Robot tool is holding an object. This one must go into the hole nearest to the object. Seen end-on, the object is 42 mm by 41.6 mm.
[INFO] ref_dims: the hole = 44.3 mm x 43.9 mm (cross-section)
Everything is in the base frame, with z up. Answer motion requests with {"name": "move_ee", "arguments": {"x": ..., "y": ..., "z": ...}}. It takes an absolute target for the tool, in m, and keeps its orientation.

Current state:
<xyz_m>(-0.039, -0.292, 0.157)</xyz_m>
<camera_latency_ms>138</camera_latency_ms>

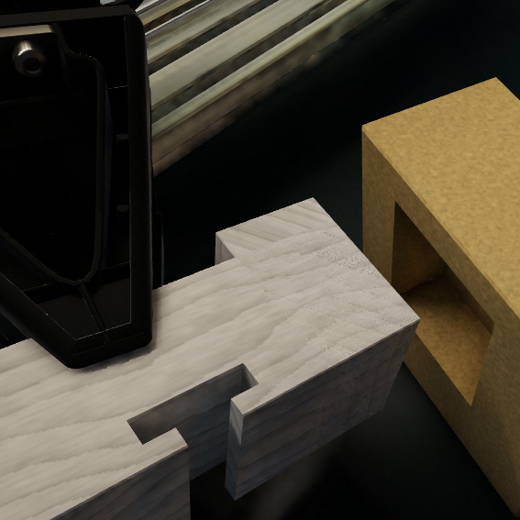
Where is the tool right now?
(-0.039, -0.292, 0.157)
